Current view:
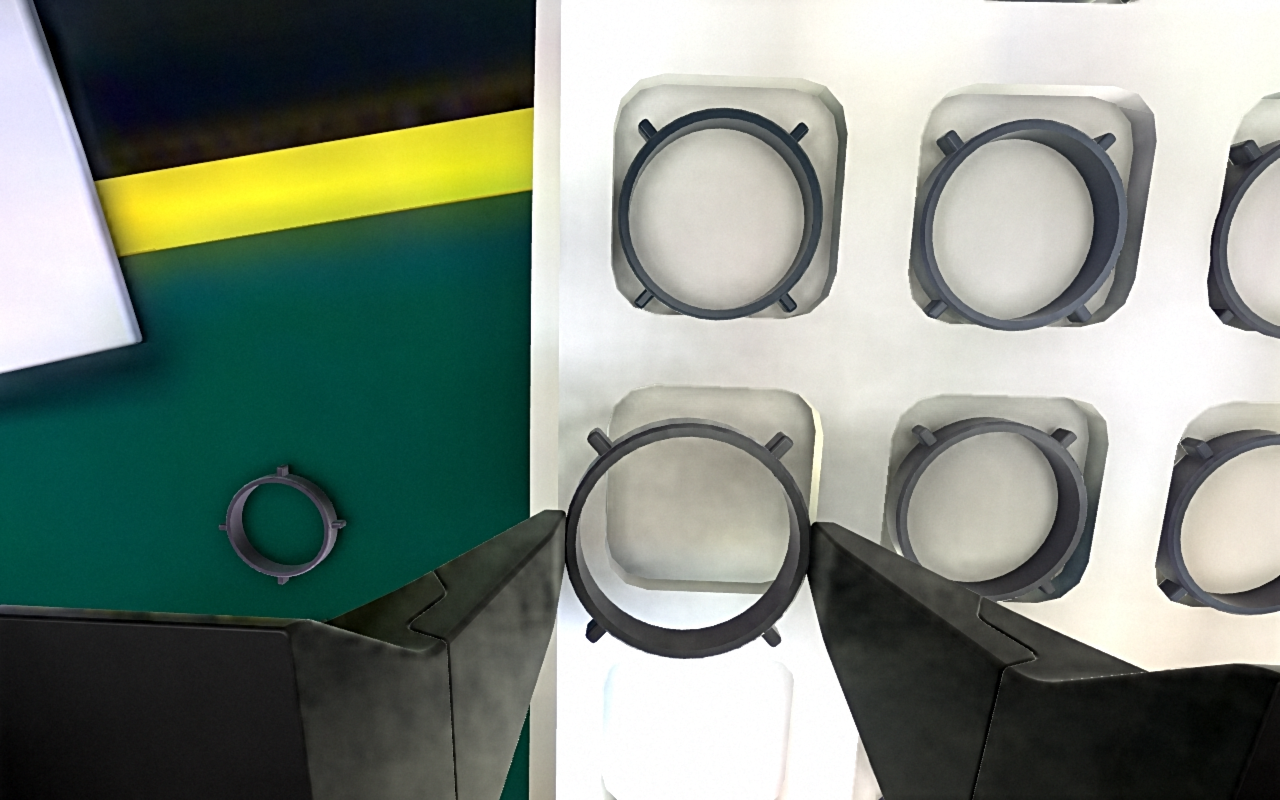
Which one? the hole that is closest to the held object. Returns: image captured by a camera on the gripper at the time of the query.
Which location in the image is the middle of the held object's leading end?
(684, 531)
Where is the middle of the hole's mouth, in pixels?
(711, 492)
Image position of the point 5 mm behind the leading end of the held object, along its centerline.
(686, 541)
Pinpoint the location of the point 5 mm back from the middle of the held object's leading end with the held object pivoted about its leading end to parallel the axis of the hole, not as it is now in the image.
(686, 541)
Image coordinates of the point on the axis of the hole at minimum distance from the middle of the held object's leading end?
(727, 534)
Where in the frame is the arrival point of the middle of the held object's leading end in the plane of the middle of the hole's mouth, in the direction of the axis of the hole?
(676, 489)
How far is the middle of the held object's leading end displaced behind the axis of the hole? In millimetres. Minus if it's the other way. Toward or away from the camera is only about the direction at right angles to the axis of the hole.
-2.9
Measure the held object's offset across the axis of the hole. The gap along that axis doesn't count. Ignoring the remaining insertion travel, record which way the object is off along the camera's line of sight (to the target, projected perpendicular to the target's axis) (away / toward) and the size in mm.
Toward, 2.9 mm
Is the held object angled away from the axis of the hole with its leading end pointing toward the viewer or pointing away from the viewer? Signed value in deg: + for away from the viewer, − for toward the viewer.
+0.3
